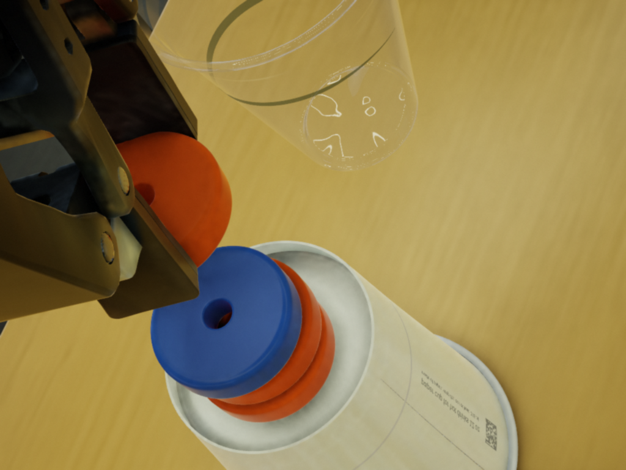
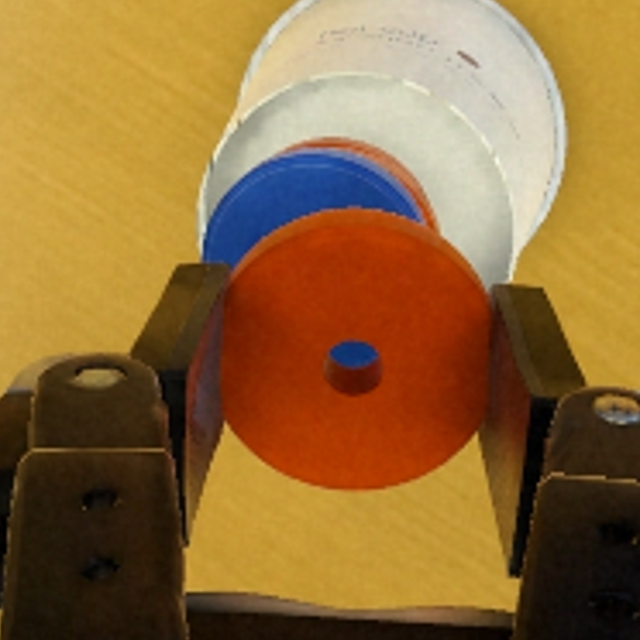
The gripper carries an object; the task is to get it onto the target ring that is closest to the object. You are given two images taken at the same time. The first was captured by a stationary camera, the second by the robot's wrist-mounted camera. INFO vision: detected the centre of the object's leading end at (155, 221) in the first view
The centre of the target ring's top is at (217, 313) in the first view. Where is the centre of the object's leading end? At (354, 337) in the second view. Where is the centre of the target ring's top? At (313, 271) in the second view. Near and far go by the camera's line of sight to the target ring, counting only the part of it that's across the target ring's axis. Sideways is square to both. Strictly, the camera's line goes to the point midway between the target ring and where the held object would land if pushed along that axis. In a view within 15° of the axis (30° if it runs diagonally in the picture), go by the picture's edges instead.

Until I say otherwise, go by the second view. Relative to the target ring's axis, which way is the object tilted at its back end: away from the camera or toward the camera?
away

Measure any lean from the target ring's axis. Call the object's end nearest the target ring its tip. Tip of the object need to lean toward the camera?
No
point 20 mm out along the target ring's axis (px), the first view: (180, 280)
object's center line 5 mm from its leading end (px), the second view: (353, 353)
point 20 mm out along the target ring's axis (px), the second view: (293, 308)
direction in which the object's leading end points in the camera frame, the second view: [0.03, -0.36, 0.93]
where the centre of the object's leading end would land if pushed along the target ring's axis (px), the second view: (376, 275)
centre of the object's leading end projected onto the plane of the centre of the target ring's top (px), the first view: (213, 276)
